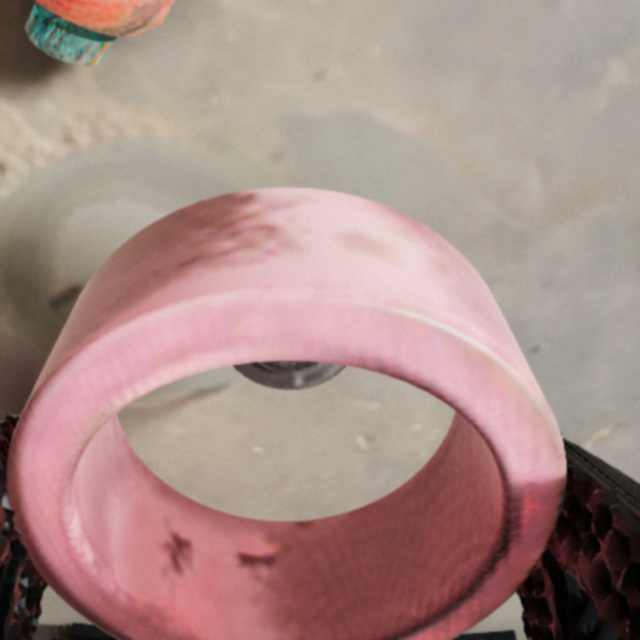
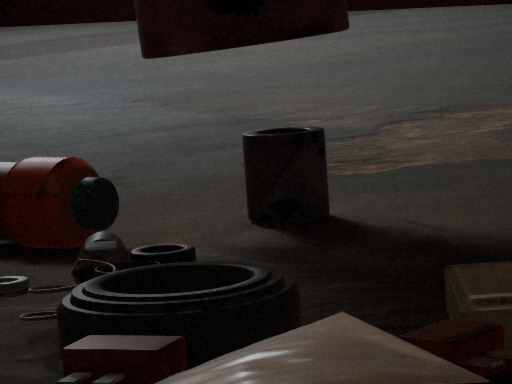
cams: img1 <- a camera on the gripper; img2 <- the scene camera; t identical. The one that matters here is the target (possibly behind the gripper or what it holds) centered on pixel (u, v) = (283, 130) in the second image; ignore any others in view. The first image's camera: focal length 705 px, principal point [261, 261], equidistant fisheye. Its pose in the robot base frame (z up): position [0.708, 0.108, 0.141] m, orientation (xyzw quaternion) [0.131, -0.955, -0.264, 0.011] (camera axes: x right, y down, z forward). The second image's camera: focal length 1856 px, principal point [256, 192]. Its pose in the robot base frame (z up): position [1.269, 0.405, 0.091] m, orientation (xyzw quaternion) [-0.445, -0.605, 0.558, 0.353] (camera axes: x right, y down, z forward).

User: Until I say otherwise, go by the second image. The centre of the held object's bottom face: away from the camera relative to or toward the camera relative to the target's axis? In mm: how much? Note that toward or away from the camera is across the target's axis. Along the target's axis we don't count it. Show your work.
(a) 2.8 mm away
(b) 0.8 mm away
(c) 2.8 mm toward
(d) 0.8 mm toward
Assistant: The second image: leading end at [246, 44], target at [283, 130]
The first image: leading end at [285, 400], target at [288, 338]
Let g be the gap along the axis, d the offset away from the second image's camera, and s the offset to the right in the second image
s ≈ -10.3 mm
In the second image it looks 29.7 mm out along the axis: 1.0 g + 0.1 d = 29.7
In the first image it looks -0.2 mm across the axis (right is positive): 0.99 d + 0.1 s = -0.2
Solving: g = 29.6 mm, d = 0.8 mm
So: b
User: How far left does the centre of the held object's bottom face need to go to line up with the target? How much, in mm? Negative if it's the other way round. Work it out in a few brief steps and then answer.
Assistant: Leading end at [246, 44], target at [283, 130]
Gap along the axis ≈ 29.7 mm
Pushed straight on, it lands at [252, 132]
Its miss has a component of 30.8 px left
Scale that way ≈ 2.97 px/mm
Offset = 30.8 / 2.97 = 10.4 mm
So: -10.4
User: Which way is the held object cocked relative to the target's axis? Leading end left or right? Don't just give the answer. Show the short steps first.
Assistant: Leading end at [246, 44]
10 mm back along its center line: [241, 14]
If it were straight, that would be at [244, 14]
The difference has a component of 2.2 px left
At about 3.0 px/mm, that's 2.2 / 3.0 = 0.7 mm
Its rear end leans asin(0.7 / 10) = 4° that way, so its leading end points right
So: right
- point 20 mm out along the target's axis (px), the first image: [287, 407]
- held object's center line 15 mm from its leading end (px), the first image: [286, 466]
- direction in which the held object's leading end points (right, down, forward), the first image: [0.03, -0.44, 0.90]
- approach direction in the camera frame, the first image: [0.05, -0.51, 0.86]
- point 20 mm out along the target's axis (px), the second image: [279, 71]
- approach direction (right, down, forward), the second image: [0.07, 0.99, 0.13]
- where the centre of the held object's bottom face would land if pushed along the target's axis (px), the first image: [288, 294]
